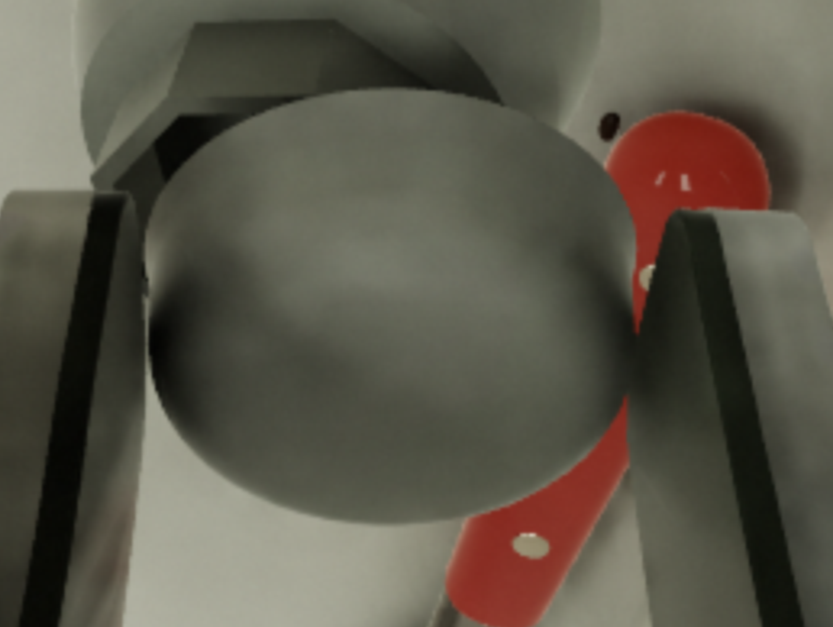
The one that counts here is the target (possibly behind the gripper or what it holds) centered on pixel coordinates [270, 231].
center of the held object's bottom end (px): [390, 263]
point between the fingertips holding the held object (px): [395, 298]
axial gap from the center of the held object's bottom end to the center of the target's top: 3 mm
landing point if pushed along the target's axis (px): [397, 226]
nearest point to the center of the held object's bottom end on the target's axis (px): [260, 268]
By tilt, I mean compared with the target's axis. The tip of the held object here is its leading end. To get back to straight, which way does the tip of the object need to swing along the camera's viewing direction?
Away from the camera
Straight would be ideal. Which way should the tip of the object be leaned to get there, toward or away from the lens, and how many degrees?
Away from the lens, 3°
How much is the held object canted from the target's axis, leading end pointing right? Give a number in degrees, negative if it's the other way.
-10
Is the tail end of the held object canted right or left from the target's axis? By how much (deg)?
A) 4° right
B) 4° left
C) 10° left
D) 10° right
D
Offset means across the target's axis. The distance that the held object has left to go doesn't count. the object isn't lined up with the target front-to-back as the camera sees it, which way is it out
forward, toward the camera
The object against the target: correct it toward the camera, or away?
away
